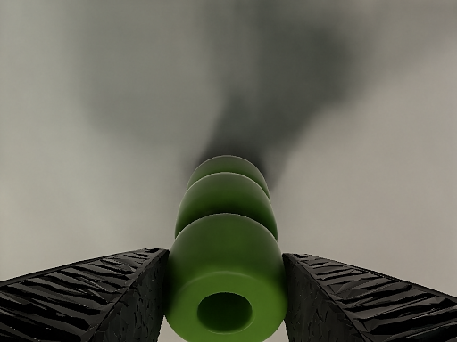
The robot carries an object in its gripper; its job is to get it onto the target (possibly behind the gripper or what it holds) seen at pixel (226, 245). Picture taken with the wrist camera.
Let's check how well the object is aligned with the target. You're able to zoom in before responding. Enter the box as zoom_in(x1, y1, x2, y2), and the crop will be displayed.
zoom_in(90, 122, 310, 342)
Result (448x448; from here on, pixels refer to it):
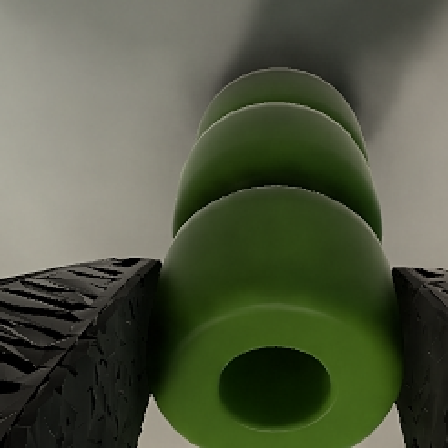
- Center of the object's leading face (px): (275, 267)
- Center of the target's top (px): (278, 252)
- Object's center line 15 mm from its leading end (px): (275, 359)
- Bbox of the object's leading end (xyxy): [169, 179, 382, 345]
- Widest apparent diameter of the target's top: 204 px
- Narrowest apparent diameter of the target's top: 171 px
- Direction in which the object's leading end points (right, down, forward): [0.00, -0.48, 0.88]
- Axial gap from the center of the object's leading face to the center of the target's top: 2.6 mm
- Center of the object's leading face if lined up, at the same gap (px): (279, 263)
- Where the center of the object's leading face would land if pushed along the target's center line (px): (275, 255)
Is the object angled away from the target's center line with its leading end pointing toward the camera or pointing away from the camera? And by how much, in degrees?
Toward, 6°
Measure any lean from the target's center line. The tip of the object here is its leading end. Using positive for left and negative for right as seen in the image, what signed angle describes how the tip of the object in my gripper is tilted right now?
-2°
